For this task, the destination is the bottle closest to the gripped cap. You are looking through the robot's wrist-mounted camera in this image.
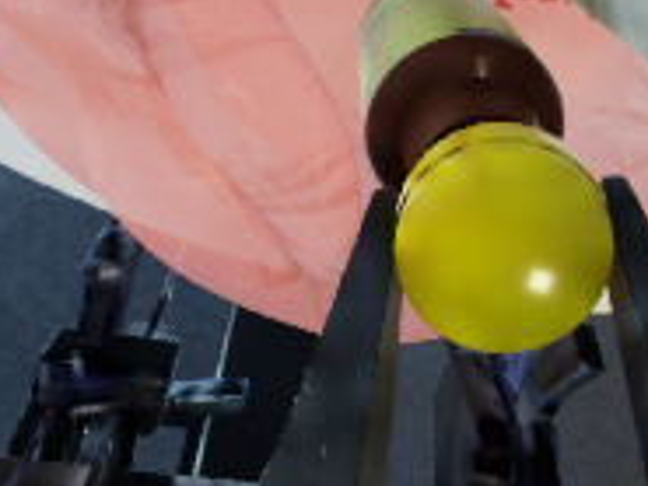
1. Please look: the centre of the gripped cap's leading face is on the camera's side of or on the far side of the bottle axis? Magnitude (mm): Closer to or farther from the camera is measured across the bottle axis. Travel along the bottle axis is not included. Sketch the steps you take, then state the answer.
Leading end at (500, 220), bottle at (487, 183)
Gap along the axis ≈ 10.5 mm
Pushed straight on, it lands at (489, 193)
Its miss has a component of 10.5 px away from the camera
Scale that way ≈ 4.19 px/mm
Offset = 10.5 / 4.19 = 2.5 mm
=> 2.5 mm to the far side
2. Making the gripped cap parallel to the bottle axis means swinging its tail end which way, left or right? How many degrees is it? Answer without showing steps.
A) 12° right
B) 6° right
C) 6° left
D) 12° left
B
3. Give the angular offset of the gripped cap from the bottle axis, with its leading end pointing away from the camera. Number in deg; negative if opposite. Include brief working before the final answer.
If it were straight, the gripped cap would be seen about 34° from end-on
It's seen about 24° from end-on
Its tail end leans 34 - 24 = 10° towards the camera, so its leading end points away from the camera
=> +10
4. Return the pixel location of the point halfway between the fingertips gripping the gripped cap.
(488, 190)
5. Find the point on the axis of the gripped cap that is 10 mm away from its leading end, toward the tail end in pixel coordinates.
(503, 243)
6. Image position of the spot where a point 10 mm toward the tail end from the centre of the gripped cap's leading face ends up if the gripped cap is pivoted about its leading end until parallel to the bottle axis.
(511, 249)
